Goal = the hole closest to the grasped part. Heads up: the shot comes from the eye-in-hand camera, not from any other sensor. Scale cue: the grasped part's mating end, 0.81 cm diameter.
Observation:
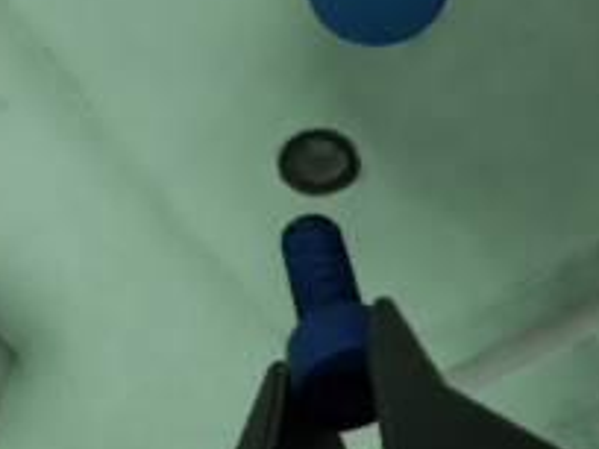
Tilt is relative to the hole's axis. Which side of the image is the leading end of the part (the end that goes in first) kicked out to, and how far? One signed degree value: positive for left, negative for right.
10°
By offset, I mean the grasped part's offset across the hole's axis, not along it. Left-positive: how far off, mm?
1.1 mm
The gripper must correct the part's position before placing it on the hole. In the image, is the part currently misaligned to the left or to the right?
To the left
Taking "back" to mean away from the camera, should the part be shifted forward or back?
back
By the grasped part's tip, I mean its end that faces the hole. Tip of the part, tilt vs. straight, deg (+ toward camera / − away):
2°
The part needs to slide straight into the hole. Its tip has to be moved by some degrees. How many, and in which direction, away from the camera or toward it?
2 degrees, away from the camera.
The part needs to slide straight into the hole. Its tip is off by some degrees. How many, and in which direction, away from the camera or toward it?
2 degrees, toward the camera.
